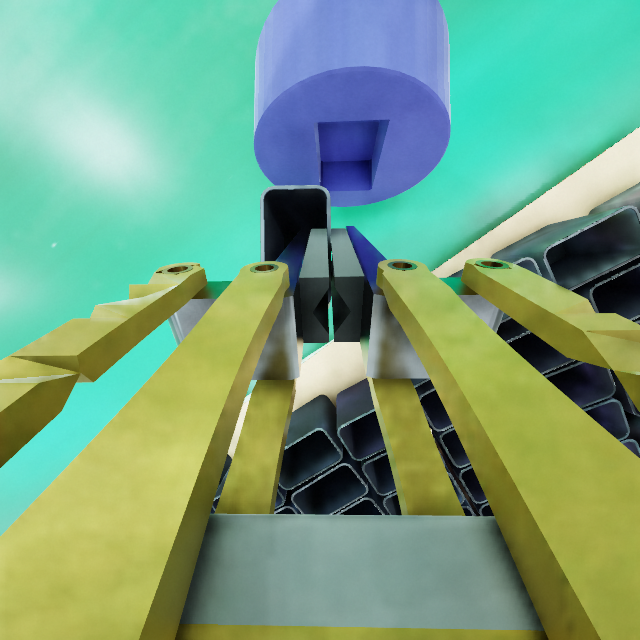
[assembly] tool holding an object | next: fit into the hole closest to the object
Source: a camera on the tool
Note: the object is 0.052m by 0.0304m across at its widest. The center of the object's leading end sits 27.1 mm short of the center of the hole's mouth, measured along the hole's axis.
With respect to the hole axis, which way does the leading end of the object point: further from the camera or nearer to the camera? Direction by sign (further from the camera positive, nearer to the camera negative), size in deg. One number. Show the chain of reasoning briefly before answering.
Leading end at (301, 211)
10 mm back along its center line: (301, 230)
If it were straight, that would be at (300, 230)
The difference has a component of 0.2 px further from the camera
At about 0.77 px/mm, that's 0.2 / 0.77 = 0.3 mm
Its rear end leans asin(0.3 / 10) = 2° that way, so its leading end points nearer to the camera
Answer: -2
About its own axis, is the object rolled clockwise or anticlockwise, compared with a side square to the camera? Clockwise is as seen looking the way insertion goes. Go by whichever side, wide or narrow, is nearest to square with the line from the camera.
Anticlockwise
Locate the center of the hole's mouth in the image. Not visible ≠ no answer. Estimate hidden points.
(348, 162)
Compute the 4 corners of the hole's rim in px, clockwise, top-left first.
(313, 122), (389, 119), (371, 190), (320, 191)
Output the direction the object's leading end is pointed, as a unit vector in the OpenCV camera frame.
[-0.01, -1.00, 0.02]
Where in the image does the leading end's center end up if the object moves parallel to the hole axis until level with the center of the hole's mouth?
(301, 162)
